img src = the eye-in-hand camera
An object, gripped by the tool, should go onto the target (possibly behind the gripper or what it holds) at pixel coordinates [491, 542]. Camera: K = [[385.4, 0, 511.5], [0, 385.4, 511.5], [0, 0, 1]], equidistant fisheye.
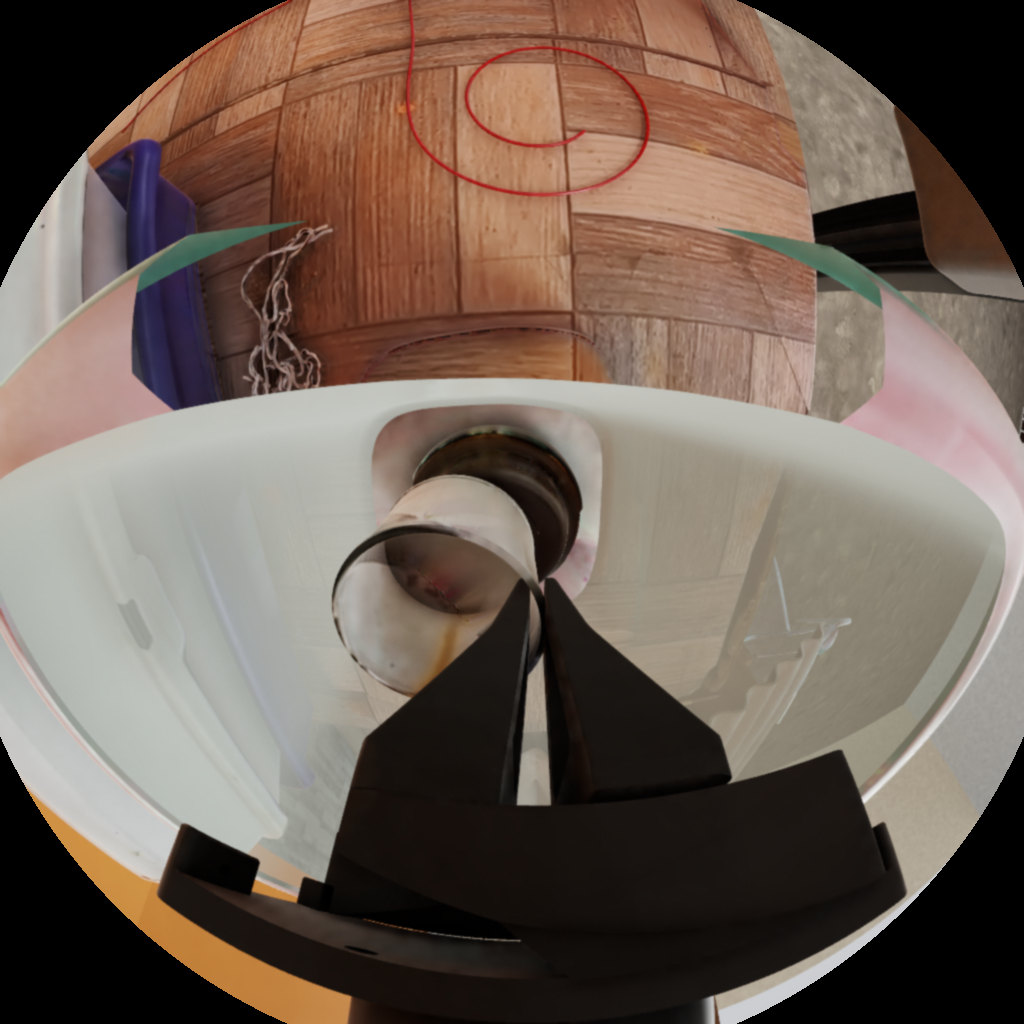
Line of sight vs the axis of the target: 29°
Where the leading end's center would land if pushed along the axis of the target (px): (458, 543)
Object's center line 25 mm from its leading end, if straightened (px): (449, 584)
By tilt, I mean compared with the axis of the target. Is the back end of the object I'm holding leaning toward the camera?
Yes.
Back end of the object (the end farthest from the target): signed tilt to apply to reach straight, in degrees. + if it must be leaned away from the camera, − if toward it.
5°
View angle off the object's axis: 26°
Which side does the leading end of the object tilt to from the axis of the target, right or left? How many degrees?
1° right
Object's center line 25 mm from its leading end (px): (449, 579)
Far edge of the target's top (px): (484, 588)
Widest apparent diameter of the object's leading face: 151 px
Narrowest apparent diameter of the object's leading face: 137 px
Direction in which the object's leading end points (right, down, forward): [-0.02, -0.33, 0.94]
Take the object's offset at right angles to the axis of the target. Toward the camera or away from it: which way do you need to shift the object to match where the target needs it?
Toward
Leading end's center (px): (457, 549)
